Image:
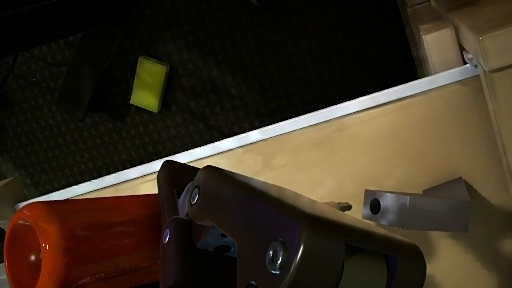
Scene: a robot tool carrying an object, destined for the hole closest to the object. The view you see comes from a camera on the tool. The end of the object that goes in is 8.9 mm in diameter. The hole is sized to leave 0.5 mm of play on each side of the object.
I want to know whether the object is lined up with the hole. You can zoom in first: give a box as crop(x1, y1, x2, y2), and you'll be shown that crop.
crop(300, 170, 400, 270)
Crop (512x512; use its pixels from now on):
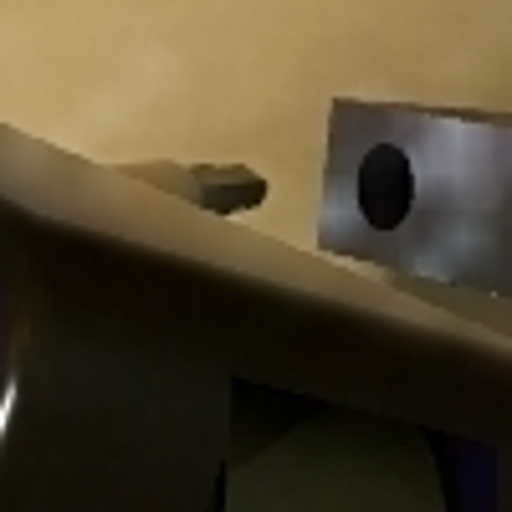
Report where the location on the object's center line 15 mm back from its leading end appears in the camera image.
(197, 195)
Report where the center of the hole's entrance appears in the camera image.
(384, 186)
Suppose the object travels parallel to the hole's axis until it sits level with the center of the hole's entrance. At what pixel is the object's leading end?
(341, 191)
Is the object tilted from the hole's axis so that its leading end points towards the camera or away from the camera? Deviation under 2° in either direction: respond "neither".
away
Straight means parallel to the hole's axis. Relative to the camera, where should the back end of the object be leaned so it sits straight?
Away from the camera
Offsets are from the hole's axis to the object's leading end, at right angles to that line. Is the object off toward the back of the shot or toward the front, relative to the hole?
Toward the back
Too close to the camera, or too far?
Too far.
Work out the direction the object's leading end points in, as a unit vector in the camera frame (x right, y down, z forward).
[0.62, 0.03, 0.78]
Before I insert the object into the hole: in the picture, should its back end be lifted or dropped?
Lifted
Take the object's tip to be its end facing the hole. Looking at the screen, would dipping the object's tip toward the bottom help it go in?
Yes
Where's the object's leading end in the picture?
(261, 186)
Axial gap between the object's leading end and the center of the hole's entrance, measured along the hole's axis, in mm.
11.4 mm
